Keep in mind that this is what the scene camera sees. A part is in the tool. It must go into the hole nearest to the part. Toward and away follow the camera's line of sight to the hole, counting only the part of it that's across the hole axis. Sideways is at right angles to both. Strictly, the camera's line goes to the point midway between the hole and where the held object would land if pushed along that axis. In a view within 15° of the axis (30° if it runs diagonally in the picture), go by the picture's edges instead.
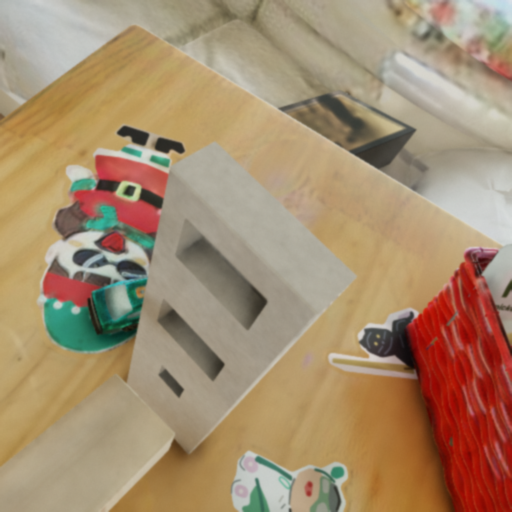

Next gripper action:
Swing the part's tail end 5 degrees further from the camera, pivoting on its leading end. Twist it 5 degrees clockwise, as seen from its tail end. Shift the part 7.6 mm toward the top of the picture and 7.0 mm further from the camera. Then guide it straight in.
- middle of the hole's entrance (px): (188, 341)
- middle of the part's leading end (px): (143, 411)
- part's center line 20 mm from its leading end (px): (88, 461)
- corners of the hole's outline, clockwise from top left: (163, 297), (225, 364), (213, 382), (156, 320)
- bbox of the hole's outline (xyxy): [156, 297, 225, 382]
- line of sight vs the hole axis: 69 degrees
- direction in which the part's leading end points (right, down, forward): [0.62, -0.50, 0.61]
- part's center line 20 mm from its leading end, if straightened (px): (86, 460)
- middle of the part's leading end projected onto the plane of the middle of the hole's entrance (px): (209, 353)
